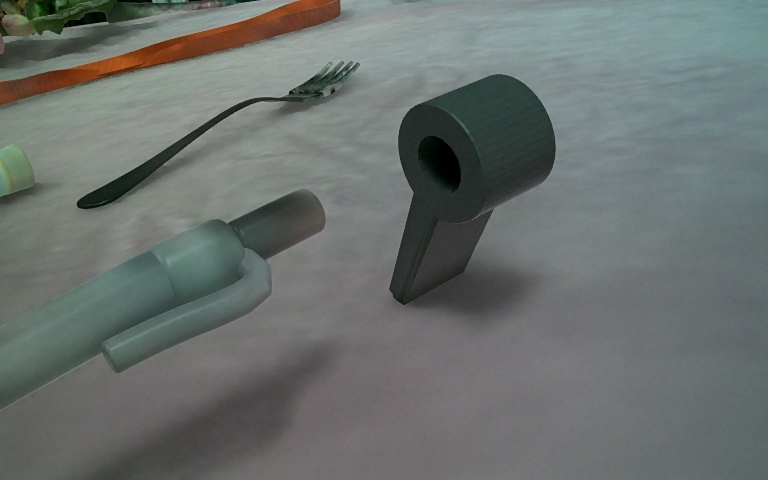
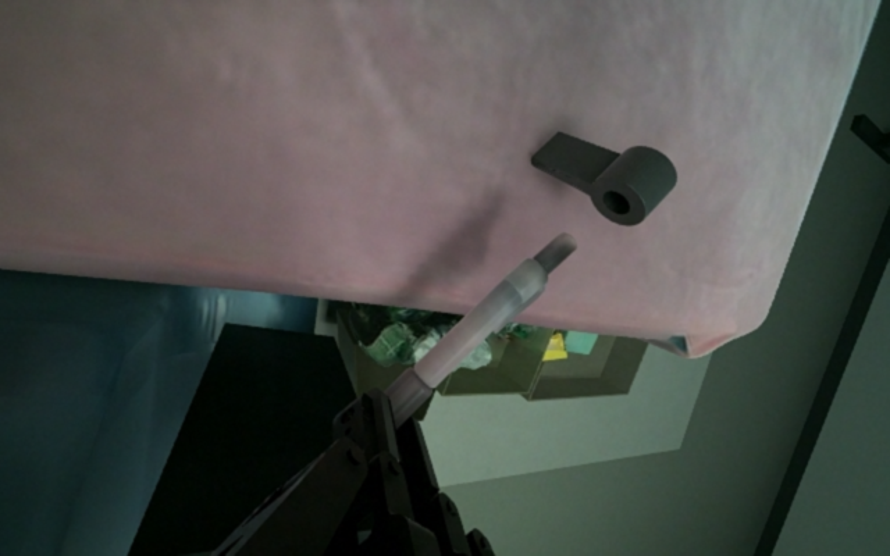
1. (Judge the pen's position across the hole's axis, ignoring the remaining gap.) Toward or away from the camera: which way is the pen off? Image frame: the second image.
Toward the camera

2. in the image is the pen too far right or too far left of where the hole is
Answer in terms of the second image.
too far left

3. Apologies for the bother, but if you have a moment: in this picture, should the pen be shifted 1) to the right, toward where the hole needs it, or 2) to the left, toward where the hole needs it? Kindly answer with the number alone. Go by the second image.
1

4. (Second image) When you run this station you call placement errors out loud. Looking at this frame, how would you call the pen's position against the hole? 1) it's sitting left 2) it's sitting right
1

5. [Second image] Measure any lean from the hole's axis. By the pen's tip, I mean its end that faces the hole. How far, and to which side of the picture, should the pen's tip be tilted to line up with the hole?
1.9° to the left

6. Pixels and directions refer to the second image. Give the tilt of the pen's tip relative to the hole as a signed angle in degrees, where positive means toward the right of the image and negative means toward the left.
+1.9°

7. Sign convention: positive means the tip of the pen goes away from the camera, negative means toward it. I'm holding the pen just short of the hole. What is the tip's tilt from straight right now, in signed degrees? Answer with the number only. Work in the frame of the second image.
-3.1

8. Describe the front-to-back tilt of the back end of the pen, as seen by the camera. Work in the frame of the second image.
Leaning away from the camera
